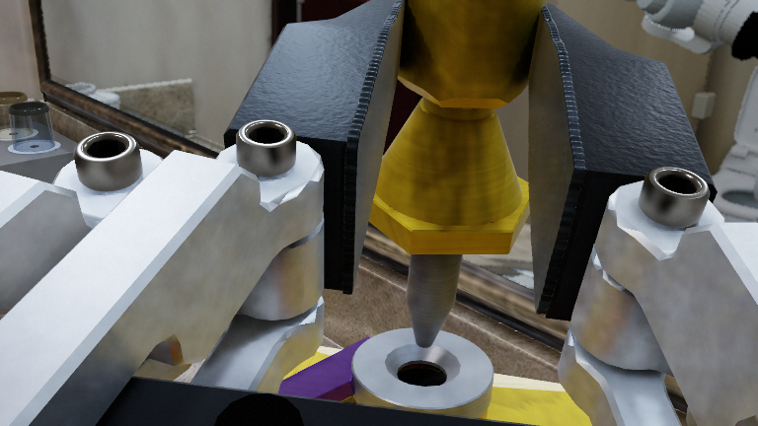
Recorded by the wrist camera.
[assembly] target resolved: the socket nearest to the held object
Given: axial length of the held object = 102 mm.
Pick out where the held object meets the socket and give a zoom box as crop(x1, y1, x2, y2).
crop(300, 166, 560, 426)
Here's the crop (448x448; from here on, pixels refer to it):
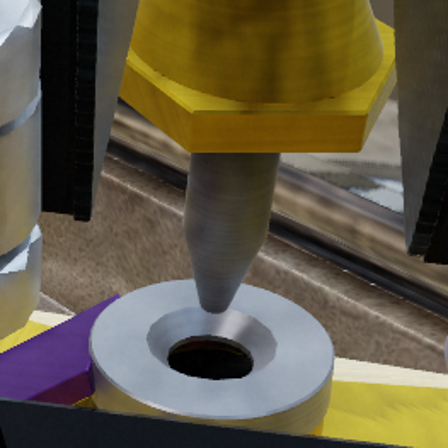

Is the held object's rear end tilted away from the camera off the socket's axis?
No

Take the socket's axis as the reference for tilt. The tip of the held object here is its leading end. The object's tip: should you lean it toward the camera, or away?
toward

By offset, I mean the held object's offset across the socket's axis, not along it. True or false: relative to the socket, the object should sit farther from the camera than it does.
False

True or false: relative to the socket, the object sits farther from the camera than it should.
True

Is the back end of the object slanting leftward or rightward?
It slants rightward.

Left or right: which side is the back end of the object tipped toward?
Right
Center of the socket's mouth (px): (211, 341)
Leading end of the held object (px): (214, 303)
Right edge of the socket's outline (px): (272, 346)
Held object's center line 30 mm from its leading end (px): (243, 97)
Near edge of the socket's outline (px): (209, 376)
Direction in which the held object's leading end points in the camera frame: [-0.07, 0.85, 0.52]
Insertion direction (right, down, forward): [-0.04, 0.93, 0.37]
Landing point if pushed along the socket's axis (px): (212, 334)
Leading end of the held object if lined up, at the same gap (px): (213, 310)
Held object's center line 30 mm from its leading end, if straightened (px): (229, 76)
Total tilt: 10°
